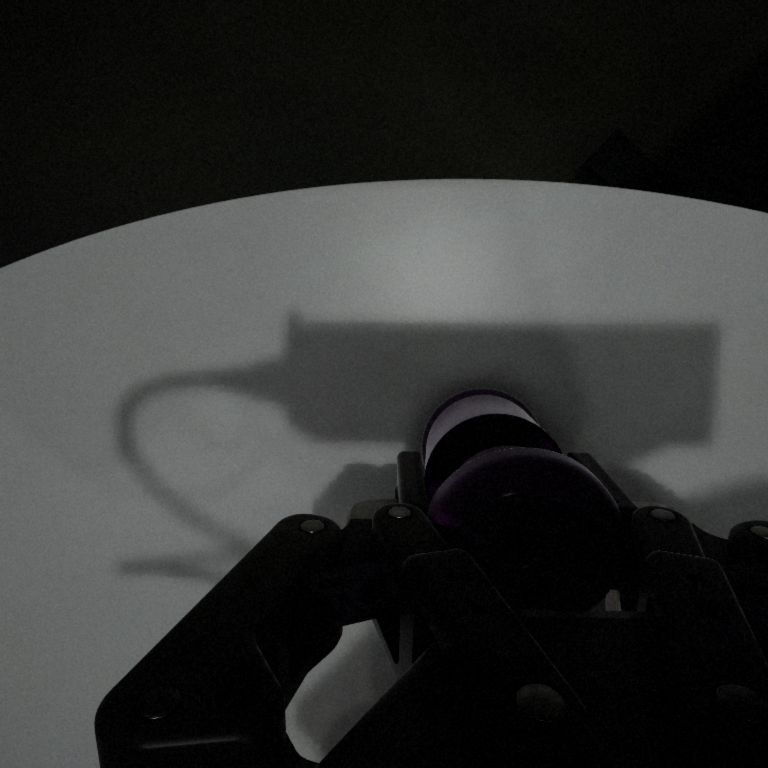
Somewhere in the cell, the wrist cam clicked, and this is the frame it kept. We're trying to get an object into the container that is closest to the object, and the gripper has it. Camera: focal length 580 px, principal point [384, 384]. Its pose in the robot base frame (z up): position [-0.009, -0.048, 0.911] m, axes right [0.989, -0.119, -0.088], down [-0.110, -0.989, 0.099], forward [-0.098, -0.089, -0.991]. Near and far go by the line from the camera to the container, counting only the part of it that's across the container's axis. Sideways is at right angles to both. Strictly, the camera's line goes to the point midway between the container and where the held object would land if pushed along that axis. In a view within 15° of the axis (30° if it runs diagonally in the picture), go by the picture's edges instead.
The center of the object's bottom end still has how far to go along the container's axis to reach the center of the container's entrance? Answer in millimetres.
16.1 mm
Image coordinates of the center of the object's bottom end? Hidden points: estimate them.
[504, 494]
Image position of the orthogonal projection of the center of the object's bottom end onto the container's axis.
[502, 501]
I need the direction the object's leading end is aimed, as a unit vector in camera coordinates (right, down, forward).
[0.02, -0.34, 0.94]
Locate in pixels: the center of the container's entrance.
[496, 485]
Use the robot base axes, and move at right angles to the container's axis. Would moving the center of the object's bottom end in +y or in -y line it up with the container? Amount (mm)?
-y, 1.8 mm
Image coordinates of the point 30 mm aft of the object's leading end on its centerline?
[528, 565]
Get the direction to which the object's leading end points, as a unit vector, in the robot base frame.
[-0.04, 0.25, -0.97]
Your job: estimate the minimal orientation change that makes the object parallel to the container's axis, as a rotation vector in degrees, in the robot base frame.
[-14, -2, 0]
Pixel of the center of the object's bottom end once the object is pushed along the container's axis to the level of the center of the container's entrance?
[497, 479]
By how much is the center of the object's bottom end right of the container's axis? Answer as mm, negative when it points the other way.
1.1
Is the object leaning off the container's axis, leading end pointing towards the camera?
yes
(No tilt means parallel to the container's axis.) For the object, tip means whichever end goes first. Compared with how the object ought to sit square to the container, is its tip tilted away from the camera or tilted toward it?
Toward it
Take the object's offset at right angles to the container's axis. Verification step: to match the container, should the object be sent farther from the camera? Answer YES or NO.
YES
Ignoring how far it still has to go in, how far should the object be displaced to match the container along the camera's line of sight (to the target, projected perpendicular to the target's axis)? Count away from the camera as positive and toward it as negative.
+1.5 mm
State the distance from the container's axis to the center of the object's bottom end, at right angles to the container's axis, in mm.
1.9 mm
